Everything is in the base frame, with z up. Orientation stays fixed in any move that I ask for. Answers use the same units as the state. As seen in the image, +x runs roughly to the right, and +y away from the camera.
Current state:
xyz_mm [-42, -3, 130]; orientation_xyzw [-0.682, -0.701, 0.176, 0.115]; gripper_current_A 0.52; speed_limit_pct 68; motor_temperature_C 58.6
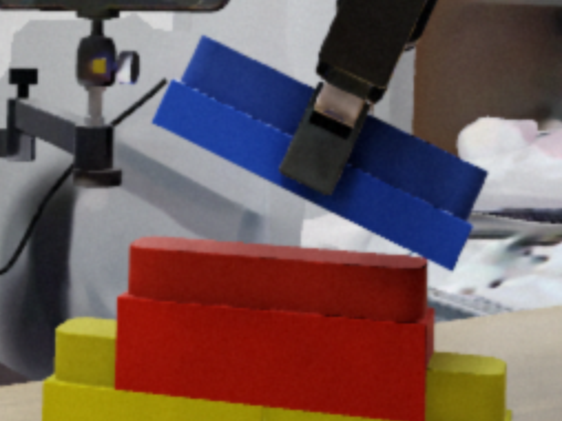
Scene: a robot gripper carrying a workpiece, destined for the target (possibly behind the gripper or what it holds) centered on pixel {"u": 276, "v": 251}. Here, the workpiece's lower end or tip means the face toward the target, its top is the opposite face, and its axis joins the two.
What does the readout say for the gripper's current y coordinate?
-3 mm
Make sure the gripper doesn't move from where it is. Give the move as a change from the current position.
[0, 0, 0]
